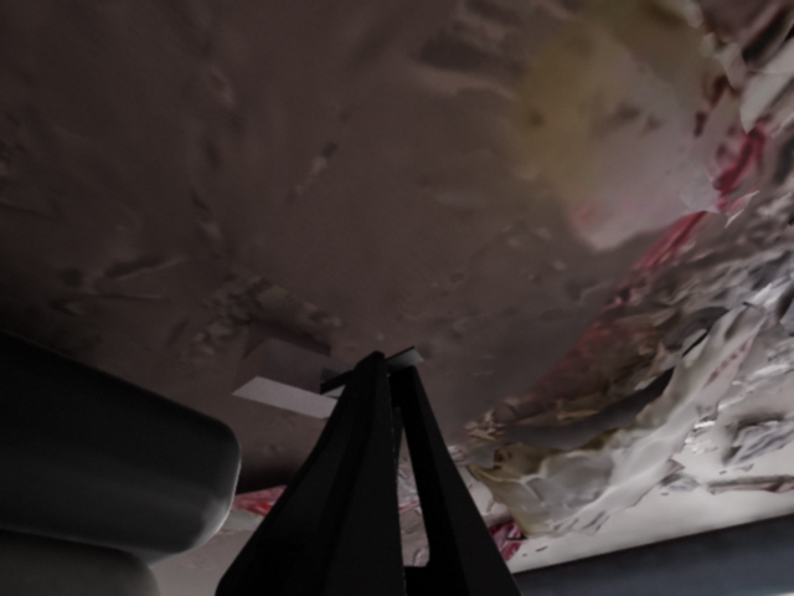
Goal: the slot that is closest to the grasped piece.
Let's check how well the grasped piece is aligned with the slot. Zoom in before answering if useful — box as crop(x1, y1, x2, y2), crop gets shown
crop(250, 340, 380, 470)
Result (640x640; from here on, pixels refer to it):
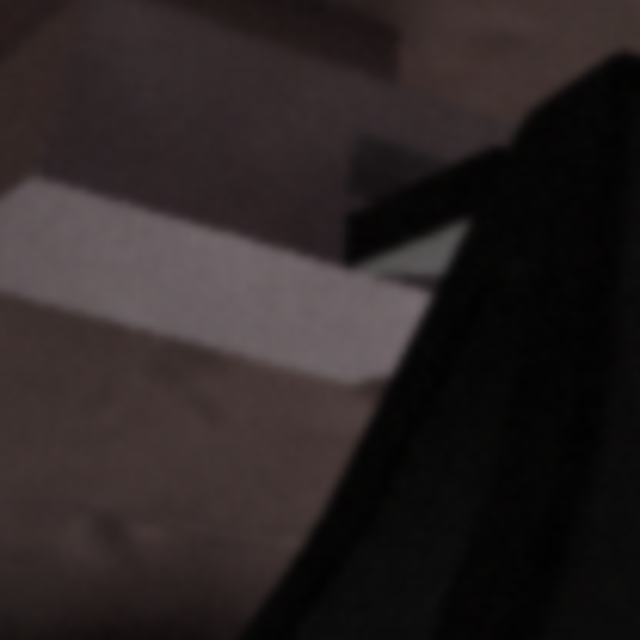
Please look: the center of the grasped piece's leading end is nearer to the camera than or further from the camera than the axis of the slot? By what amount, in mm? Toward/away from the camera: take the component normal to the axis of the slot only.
nearer, 6.5 mm
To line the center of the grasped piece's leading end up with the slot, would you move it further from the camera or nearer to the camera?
further
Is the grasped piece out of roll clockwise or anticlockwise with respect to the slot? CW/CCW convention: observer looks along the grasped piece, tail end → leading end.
anticlockwise
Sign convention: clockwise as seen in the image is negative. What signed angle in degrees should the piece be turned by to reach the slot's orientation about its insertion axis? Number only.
-13
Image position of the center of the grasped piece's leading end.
(413, 247)
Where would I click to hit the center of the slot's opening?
(423, 185)
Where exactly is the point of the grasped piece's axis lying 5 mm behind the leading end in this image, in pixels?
(437, 237)
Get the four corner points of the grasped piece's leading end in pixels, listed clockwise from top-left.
(340, 215), (483, 224), (483, 278), (338, 273)
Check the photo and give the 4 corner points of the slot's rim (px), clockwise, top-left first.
(359, 132), (498, 177), (485, 236), (344, 192)
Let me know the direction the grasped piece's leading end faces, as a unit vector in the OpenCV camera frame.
[-0.55, 0.36, 0.76]
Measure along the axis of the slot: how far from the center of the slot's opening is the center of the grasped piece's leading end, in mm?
6.4 mm
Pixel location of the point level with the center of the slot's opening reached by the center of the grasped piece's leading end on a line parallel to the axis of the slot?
(382, 259)
